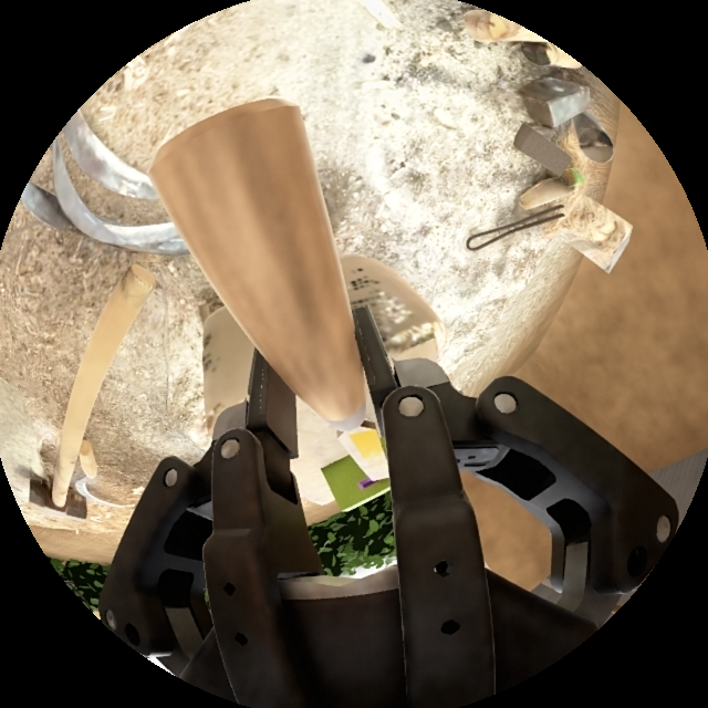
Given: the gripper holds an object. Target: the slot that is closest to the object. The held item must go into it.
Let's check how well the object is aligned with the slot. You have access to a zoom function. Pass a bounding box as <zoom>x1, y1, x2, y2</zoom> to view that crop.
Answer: <zoom>330, 410, 450, 530</zoom>
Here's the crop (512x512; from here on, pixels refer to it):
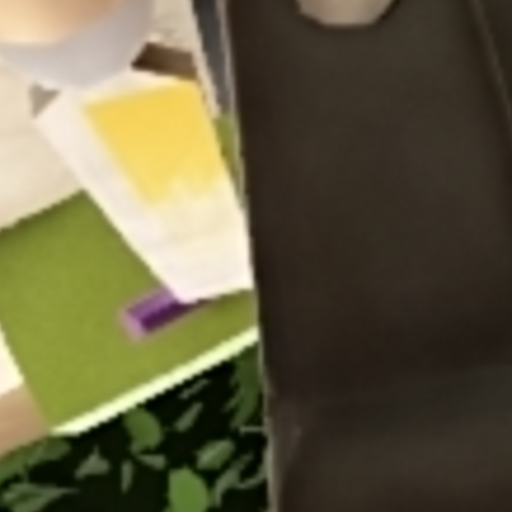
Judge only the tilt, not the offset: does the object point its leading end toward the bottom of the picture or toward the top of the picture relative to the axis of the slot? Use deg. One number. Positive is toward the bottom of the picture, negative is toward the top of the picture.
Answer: 1.5
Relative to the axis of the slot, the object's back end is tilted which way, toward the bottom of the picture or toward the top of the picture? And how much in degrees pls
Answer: 1.5° up
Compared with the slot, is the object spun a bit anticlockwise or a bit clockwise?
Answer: clockwise
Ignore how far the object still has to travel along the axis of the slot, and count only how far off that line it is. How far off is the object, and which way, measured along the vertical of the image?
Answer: 4 mm toward the top
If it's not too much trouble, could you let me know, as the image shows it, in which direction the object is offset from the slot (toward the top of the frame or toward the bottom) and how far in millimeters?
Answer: Toward the top of the frame, 4 mm
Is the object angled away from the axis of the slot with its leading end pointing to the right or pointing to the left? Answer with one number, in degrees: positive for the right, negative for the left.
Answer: 1.2
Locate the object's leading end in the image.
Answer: (218, 286)
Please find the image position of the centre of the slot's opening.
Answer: (173, 301)
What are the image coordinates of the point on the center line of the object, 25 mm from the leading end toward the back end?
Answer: (210, 271)
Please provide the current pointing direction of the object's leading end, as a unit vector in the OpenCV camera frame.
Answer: [0.18, 0.59, 0.79]
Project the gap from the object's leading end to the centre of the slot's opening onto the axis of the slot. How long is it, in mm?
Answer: Unclear when looking along the axis: about 0 to 10 mm. A look from the side would help.
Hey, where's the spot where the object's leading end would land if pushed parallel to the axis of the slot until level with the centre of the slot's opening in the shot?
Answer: (219, 286)
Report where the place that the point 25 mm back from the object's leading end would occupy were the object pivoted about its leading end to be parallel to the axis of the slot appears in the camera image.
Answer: (213, 273)
